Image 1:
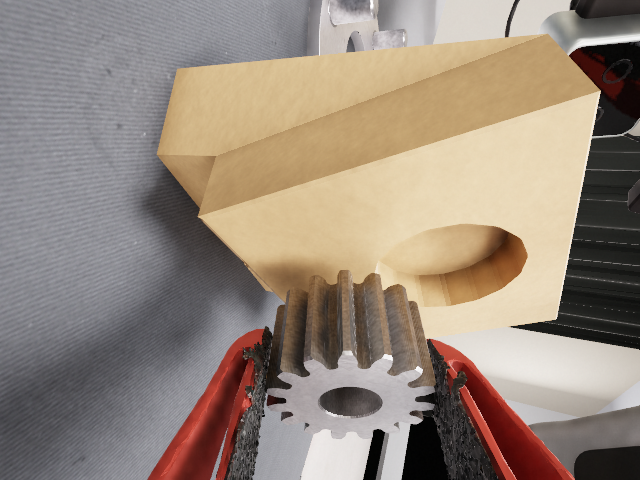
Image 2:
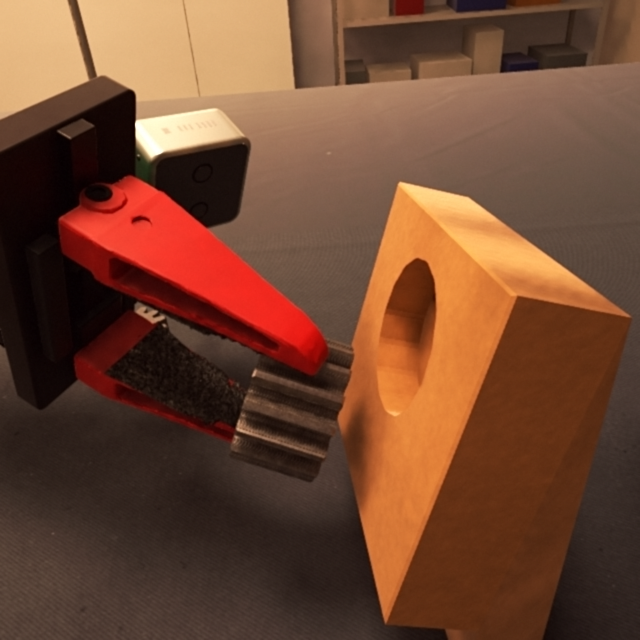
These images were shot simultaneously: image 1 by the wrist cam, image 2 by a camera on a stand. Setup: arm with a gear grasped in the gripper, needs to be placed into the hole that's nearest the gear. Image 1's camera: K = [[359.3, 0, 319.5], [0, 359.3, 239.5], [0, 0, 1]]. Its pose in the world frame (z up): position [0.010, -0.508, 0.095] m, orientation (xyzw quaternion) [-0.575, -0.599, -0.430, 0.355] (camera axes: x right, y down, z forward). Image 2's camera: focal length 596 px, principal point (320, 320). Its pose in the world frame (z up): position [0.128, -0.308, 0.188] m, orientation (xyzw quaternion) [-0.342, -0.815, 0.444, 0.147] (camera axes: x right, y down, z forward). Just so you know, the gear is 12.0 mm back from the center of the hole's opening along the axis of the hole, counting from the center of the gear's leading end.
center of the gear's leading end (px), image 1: (347, 319)
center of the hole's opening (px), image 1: (447, 272)
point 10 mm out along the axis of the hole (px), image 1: (454, 301)
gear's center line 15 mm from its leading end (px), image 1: (348, 364)
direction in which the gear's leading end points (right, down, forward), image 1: [0.03, -0.63, 0.78]
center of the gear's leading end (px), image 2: (332, 413)
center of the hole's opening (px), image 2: (403, 336)
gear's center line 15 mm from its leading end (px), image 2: (285, 398)
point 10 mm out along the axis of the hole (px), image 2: (368, 330)
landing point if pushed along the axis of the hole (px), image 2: (370, 419)
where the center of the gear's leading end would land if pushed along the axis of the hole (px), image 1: (345, 285)
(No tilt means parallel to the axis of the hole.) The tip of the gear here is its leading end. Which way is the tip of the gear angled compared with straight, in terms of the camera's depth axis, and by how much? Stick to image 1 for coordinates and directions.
Away from the camera, 12°
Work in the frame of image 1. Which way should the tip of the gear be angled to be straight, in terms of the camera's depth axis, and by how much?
Toward the camera, 12°
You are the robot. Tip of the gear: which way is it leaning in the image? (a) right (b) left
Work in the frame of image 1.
b
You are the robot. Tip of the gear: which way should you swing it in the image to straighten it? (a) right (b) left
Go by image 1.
a
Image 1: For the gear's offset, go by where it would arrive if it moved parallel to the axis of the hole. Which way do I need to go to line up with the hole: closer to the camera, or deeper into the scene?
Closer to the camera.
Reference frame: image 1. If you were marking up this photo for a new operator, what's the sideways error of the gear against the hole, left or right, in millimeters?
Left, 31 mm
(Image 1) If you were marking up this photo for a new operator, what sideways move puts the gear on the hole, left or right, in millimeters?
Right, 31 mm
